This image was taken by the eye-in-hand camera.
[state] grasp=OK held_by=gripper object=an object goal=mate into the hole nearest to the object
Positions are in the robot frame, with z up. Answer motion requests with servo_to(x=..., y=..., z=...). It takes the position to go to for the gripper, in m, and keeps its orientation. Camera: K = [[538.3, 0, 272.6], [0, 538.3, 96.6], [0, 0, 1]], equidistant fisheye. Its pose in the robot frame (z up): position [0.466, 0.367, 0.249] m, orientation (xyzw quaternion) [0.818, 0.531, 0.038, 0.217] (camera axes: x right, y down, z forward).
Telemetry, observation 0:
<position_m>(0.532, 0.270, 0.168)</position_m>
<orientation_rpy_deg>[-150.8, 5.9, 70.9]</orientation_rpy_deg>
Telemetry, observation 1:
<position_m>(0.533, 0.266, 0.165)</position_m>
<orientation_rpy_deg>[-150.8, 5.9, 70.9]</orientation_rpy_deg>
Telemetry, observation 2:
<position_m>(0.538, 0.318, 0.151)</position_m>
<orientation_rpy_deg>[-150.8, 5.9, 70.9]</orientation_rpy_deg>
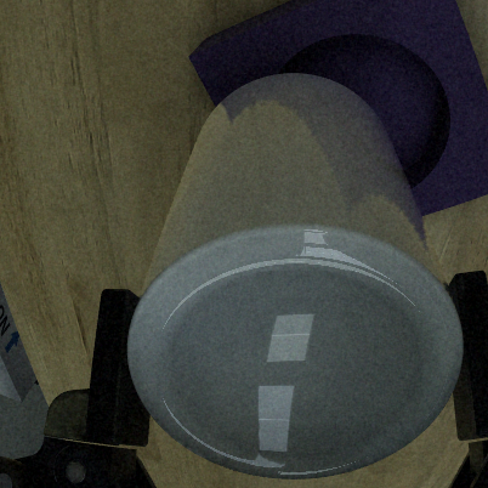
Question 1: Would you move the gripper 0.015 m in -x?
servo_to(x=0.523, y=0.318, z=0.151)
